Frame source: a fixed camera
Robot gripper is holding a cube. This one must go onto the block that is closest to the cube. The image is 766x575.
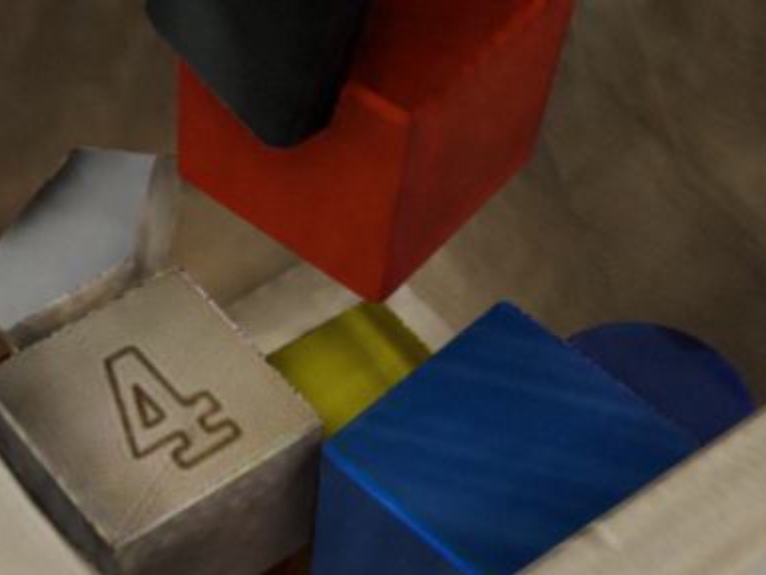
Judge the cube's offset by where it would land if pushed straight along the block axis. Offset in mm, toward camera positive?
1 mm
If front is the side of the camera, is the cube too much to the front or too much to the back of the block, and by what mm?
Too much to the front, 1 mm.
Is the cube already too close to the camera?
Yes
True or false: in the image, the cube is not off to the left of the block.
False
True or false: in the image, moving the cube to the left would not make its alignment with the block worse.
False
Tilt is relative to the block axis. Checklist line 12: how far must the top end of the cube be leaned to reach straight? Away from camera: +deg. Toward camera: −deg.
2°
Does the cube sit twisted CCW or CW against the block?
It sits twisted 14° CCW.
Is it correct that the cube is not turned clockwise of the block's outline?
Yes
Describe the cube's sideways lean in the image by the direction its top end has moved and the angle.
Right, 2°
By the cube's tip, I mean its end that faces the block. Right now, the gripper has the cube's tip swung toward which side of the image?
Left
